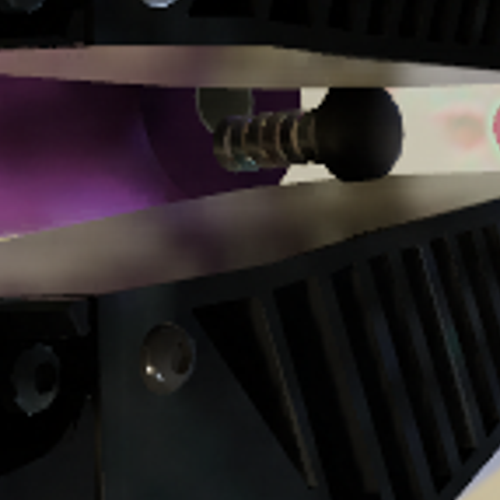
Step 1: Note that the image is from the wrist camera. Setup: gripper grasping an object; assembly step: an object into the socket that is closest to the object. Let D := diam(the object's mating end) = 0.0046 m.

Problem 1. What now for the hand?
Swing the object's rear end 3° to the far side, pivoting on its leading end. Shift the object 4 mm toward the top of the picture and 7 mm to the far side. Then push it straight in.
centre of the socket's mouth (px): (224, 99)
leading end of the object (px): (213, 145)
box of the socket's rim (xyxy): [197, 63, 250, 134]
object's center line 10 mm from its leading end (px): (316, 135)
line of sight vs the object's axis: 47°
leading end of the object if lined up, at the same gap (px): (271, 93)
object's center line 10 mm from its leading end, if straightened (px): (321, 133)
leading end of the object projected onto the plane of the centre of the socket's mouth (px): (165, 151)
